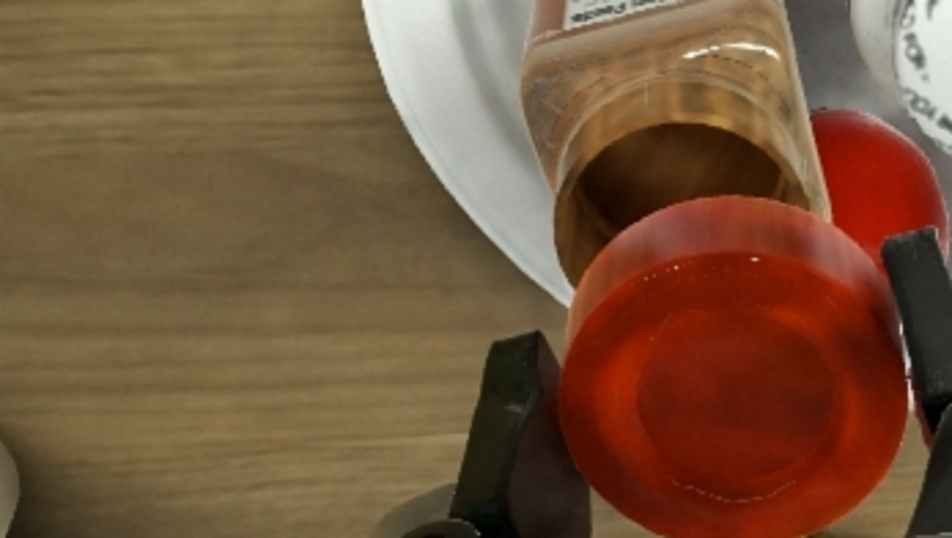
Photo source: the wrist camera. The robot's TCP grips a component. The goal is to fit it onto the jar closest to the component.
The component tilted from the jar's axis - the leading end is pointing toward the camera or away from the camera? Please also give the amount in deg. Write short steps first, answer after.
Leading end at (734, 347)
10 mm back along its center line: (734, 388)
If it were straight, that would be at (737, 391)
The difference has a component of 2.8 px toward the camera
At about 6.48 px/mm, that's 2.8 / 6.48 = 0.4 mm
Its back end leans asin(0.4 / 10) = 2° that way, so its leading end points away from the camera
Final answer: 2° away

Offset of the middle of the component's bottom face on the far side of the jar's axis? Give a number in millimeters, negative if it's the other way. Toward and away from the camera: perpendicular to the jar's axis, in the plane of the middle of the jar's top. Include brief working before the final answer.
Leading end at (734, 347), jar at (683, 232)
Gap along the axis ≈ 21.6 mm
Pushed straight on, it lands at (727, 266)
Its miss has a component of 35.7 px away from the camera
Scale that way ≈ 6.07 px/mm
Offset = 35.7 / 6.07 = 5.9 mm
Final answer: 5.9

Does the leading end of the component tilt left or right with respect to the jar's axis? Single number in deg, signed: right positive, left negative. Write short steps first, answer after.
Leading end at (734, 347)
10 mm back along its center line: (734, 388)
If it were straight, that would be at (737, 391)
The difference has a component of 3.3 px left
At about 7.89 px/mm, that's 3.3 / 7.89 = 0.4 mm
Its back end leans asin(0.4 / 10) = 2° that way, so its leading end points right
Final answer: 2

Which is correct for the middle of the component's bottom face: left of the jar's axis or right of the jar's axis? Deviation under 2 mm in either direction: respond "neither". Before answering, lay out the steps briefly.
Leading end at (734, 347), jar at (683, 232)
Gap along the axis ≈ 21.6 mm
Pushed straight on, it lands at (727, 266)
Its miss has a component of 42.0 px right
Scale that way ≈ 6.97 px/mm
Offset = 42.0 / 6.97 = 6.0 mm
Final answer: right

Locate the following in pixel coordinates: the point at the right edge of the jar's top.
(814, 225)

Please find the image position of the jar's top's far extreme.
(690, 342)

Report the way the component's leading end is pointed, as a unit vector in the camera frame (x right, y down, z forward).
[-0.02, -0.49, 0.87]

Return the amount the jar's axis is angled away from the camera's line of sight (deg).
29

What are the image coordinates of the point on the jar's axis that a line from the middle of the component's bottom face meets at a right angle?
(685, 313)
